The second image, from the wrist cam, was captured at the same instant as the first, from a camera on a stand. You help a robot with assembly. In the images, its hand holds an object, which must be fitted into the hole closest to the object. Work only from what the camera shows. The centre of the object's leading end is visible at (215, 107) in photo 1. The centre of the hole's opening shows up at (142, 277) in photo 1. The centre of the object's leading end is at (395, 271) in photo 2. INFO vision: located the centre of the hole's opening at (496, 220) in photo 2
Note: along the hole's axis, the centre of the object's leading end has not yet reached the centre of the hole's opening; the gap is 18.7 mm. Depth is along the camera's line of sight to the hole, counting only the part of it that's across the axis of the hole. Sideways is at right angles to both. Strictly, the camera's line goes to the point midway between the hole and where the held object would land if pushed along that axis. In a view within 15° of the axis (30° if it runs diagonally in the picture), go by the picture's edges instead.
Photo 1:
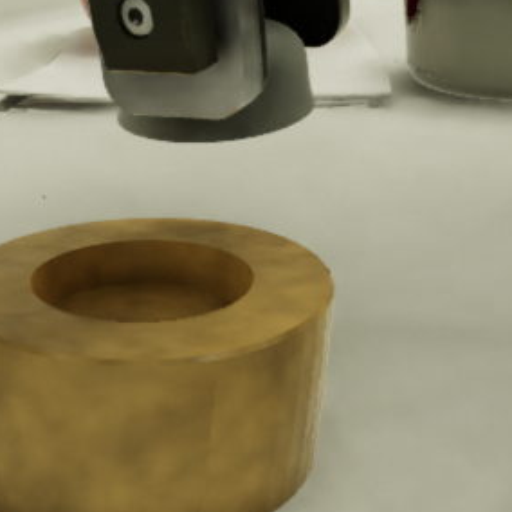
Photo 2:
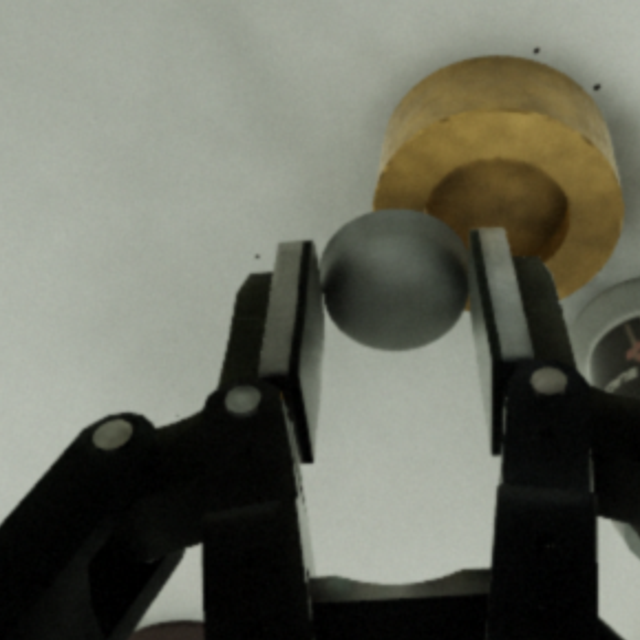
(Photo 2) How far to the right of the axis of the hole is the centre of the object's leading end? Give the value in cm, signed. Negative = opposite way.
-2.02
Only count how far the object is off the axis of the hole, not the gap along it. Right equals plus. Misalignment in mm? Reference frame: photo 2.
-20.2 mm
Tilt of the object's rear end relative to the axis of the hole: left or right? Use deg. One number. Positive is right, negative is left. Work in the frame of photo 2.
+6
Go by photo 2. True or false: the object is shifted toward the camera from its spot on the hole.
False
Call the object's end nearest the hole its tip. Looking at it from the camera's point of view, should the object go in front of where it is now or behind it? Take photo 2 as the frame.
front
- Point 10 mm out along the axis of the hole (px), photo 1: (143, 204)
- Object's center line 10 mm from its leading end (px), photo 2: (396, 303)
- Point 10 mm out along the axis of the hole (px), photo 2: (497, 247)
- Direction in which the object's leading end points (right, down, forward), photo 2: [-0.03, -0.55, 0.84]
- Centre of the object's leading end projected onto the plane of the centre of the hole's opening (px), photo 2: (401, 217)
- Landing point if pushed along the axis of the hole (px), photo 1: (215, 234)
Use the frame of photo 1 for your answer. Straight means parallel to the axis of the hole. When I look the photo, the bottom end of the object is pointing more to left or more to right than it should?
right
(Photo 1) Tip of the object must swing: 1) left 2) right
1
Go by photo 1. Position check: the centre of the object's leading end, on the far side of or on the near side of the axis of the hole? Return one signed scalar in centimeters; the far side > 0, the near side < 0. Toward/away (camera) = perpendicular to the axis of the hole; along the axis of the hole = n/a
+1.73
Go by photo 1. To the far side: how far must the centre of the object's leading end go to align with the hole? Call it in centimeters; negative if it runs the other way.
-1.73
